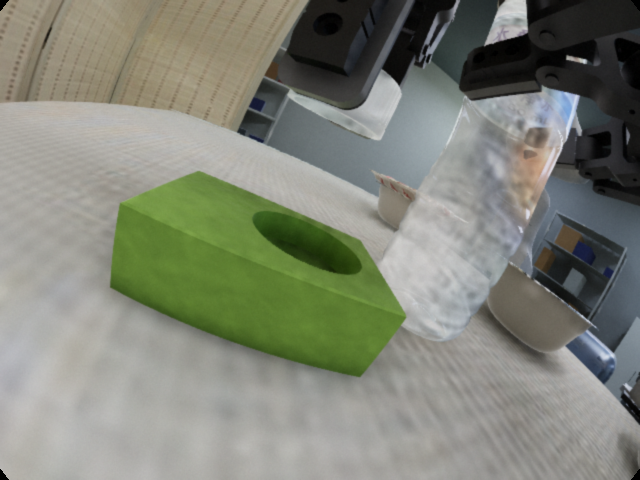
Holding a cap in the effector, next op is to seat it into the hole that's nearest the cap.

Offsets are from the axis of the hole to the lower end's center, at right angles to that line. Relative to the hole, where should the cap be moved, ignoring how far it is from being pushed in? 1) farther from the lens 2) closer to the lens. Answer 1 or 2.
2
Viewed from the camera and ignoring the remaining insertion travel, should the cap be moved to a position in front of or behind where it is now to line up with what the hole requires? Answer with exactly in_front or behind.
in_front
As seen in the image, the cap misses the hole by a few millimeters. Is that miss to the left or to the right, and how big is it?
To the left, 9.4 mm
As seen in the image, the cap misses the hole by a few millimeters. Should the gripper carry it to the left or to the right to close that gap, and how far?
To the right, 9.4 mm
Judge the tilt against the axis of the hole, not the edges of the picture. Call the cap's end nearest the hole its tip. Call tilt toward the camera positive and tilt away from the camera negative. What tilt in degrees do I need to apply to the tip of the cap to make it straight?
+1.5°
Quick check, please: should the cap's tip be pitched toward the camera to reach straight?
Yes
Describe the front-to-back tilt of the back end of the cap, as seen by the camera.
Leaning toward the camera
